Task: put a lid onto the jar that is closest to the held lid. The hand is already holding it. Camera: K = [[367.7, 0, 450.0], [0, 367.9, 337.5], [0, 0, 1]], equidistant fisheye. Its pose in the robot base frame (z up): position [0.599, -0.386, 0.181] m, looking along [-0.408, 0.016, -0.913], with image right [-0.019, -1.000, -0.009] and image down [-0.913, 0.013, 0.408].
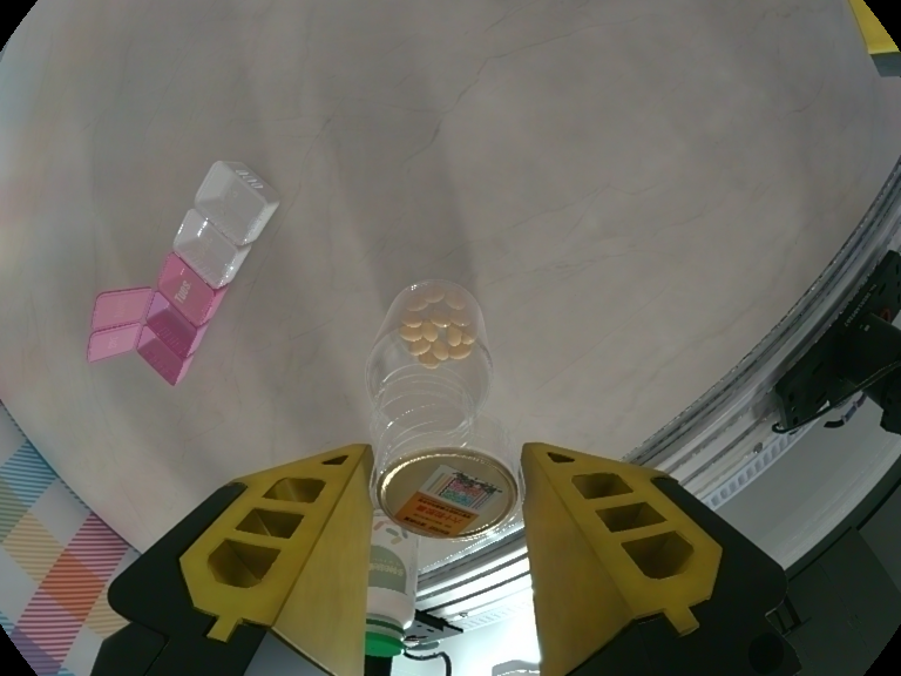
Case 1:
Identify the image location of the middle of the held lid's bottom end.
(447, 459)

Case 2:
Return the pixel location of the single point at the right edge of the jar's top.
(475, 437)

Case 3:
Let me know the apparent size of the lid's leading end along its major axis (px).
140

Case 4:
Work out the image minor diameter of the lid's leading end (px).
101

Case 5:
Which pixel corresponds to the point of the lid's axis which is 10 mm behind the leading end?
(447, 486)

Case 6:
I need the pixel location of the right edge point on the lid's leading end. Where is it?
(516, 462)

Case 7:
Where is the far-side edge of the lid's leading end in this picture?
(443, 504)

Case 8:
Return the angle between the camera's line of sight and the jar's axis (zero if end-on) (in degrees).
39.3

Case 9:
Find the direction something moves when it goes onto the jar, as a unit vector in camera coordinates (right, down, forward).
[0.01, -0.41, 0.91]

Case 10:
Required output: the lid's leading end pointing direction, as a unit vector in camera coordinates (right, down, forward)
[0.01, -0.41, 0.91]

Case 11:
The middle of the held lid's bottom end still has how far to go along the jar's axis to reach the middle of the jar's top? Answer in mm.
14 mm

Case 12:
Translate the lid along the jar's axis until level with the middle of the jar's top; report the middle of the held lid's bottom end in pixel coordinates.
(448, 428)

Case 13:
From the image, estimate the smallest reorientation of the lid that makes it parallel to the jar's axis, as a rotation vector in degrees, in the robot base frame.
[0, 0, 0]

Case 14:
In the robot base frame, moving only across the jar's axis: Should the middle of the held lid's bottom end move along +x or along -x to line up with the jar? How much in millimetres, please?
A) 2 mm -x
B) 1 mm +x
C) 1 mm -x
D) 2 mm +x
A

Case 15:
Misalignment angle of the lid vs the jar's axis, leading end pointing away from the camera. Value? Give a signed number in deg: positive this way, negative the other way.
-0.3

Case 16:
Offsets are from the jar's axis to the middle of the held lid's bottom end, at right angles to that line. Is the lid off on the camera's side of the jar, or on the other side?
the camera's side

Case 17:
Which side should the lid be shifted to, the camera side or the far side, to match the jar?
The far side, 3 mm.

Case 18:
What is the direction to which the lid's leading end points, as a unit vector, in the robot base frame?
[0.01, 0.00, -1.00]

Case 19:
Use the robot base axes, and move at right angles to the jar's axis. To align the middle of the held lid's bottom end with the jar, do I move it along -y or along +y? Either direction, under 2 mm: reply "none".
+y
